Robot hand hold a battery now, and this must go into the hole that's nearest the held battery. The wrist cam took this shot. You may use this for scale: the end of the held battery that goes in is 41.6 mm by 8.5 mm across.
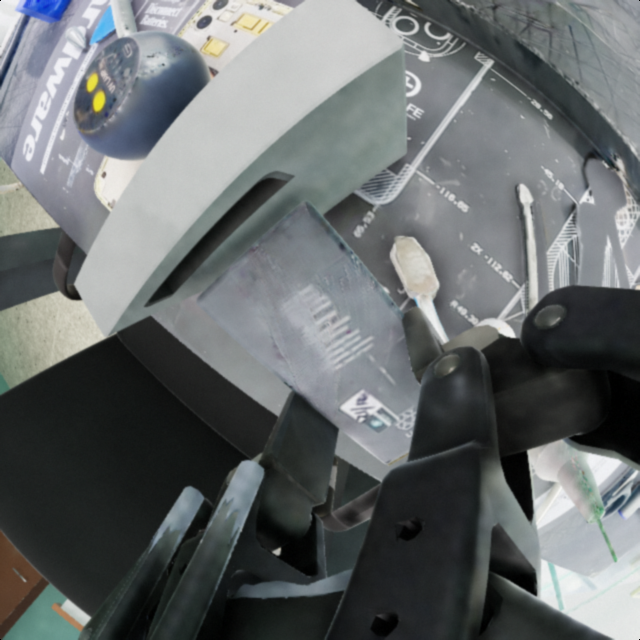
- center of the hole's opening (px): [207, 246]
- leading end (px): [246, 249]
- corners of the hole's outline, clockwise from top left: [264, 176], [288, 181], [173, 293], [144, 306]
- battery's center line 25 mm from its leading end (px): [307, 313]
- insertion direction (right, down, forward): [-0.59, -0.80, -0.12]
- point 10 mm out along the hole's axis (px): [231, 280]
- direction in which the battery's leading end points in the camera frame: [-0.65, -0.68, -0.33]
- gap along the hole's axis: 4 mm
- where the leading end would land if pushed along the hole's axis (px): [238, 238]
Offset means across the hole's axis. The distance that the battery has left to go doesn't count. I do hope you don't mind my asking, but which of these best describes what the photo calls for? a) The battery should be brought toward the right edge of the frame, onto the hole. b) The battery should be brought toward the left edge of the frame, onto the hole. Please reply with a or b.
b
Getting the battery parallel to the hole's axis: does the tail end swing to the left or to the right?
left
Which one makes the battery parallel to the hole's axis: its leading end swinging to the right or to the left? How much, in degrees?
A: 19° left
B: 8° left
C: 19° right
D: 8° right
D
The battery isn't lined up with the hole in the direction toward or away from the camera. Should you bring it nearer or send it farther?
Nearer
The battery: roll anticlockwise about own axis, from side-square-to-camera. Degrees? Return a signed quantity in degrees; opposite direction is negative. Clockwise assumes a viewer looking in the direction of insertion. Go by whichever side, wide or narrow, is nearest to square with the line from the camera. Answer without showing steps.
15
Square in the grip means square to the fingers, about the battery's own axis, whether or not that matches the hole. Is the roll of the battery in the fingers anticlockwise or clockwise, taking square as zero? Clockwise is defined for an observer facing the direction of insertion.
clockwise
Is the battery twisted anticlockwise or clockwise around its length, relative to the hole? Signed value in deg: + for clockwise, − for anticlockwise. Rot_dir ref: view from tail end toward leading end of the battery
12
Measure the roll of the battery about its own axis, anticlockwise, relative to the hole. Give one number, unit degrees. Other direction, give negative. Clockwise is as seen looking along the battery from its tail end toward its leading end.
-12
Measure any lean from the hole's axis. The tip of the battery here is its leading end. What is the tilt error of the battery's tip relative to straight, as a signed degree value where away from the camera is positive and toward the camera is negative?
-12°
